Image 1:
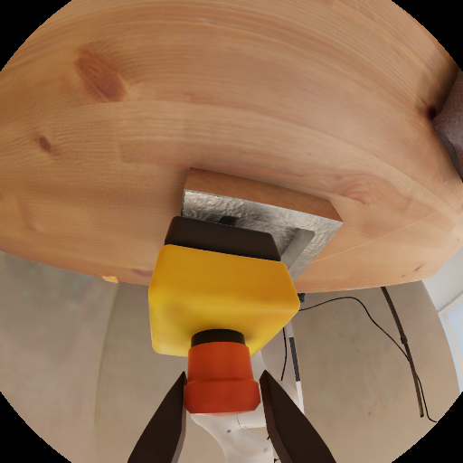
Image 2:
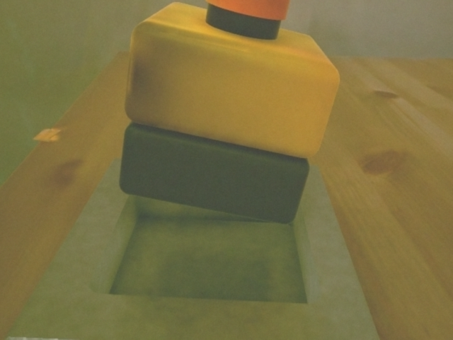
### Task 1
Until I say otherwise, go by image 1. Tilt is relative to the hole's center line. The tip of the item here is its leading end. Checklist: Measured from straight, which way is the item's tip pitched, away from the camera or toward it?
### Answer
The tip is pitched 9.3° away from the camera.

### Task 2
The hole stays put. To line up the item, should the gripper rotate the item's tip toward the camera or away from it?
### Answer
Rotate the tip 9.3° toward the camera.

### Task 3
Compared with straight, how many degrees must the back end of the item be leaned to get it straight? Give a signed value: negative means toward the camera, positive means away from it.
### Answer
+9.3°

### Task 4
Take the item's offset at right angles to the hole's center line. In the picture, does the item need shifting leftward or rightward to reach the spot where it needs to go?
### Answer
It needs shifting rightward.

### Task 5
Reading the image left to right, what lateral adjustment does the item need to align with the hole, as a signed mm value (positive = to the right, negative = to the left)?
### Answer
+33.9 mm

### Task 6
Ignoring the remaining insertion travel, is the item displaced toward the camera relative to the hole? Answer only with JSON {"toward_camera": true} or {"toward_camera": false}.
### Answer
{"toward_camera": true}

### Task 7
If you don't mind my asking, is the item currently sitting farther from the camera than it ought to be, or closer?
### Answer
closer

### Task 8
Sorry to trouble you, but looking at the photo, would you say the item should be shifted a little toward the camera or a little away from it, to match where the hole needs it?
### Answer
away
